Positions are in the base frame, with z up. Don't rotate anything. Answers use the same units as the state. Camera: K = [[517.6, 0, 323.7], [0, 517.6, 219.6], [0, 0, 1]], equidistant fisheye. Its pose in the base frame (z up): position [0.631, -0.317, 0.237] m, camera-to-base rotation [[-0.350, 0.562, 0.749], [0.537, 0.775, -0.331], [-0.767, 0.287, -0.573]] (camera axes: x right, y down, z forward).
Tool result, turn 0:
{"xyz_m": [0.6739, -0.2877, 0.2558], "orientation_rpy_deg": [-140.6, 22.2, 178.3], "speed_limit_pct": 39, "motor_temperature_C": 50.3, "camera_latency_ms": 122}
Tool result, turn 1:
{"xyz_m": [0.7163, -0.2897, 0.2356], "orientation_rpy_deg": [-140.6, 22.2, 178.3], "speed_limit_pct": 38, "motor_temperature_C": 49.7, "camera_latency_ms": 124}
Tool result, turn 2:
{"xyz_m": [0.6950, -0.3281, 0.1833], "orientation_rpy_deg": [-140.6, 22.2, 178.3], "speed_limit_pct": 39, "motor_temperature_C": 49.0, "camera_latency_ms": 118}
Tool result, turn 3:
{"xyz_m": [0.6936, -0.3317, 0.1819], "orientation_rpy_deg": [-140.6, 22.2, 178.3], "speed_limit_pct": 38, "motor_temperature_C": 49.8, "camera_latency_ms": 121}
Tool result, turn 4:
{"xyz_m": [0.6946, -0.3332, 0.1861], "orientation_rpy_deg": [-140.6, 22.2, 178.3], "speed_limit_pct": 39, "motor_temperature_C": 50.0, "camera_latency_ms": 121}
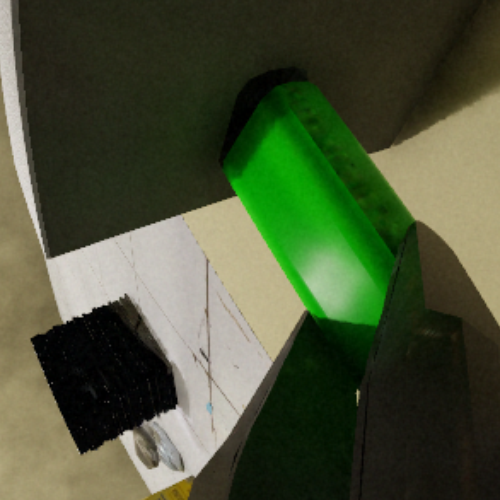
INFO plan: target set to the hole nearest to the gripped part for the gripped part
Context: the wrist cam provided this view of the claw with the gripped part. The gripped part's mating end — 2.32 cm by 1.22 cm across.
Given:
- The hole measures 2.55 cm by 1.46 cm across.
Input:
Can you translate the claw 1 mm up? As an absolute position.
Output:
[0.6946, -0.3332, 0.1871]
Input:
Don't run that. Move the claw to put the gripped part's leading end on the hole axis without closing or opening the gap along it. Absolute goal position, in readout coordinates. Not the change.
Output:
[0.6963, -0.3332, 0.1848]
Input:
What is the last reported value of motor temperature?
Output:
50.0 C
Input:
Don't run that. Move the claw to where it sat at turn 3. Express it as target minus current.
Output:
[-0.0010, 0.0015, -0.0042]
